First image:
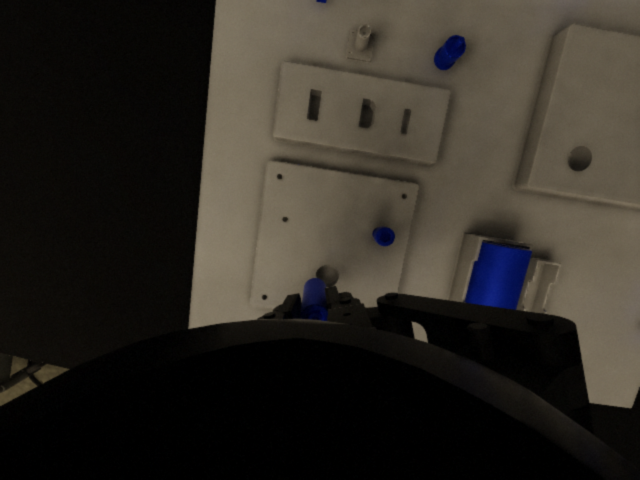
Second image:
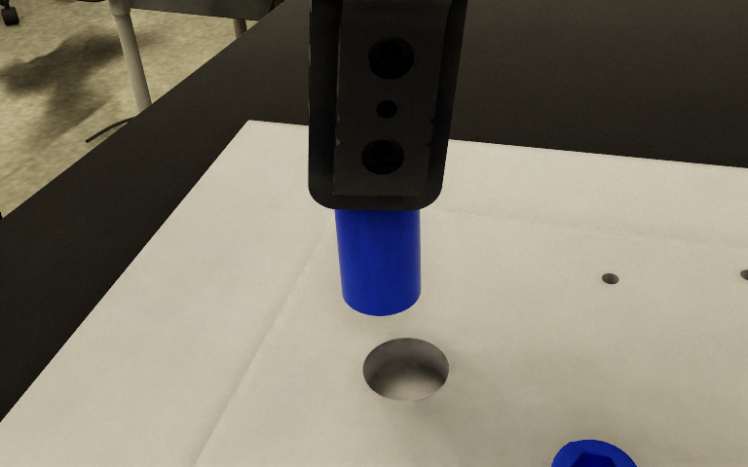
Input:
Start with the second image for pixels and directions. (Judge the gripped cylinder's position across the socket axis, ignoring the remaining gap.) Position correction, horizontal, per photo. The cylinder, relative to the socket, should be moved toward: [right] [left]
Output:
Right

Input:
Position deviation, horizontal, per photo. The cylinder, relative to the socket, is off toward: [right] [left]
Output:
Left

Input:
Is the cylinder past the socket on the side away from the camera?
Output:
Yes

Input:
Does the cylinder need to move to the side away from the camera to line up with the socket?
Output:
No
